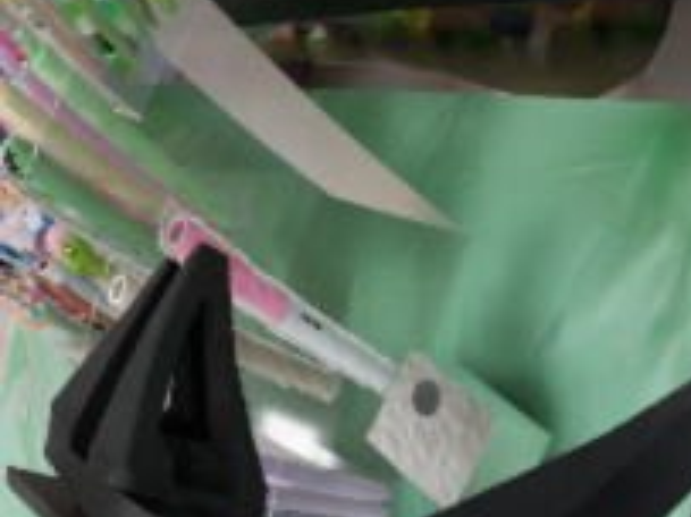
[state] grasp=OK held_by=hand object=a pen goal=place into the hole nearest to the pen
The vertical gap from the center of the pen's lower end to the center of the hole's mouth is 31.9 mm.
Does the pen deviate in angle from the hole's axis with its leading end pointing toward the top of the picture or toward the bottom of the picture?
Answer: Down
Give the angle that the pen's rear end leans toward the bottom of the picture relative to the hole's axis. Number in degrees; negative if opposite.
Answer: -5
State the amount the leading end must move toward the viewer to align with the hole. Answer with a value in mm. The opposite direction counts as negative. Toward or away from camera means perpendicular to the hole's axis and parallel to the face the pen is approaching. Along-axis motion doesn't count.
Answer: 0.6
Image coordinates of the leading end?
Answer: [387, 378]
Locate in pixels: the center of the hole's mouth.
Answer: [426, 397]
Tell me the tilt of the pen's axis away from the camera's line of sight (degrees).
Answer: 38 deg
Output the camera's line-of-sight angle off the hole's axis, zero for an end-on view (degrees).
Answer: 37 deg
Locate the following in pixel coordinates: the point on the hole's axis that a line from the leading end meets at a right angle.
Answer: [387, 382]
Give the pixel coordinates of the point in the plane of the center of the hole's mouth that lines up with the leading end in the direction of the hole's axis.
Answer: [426, 393]
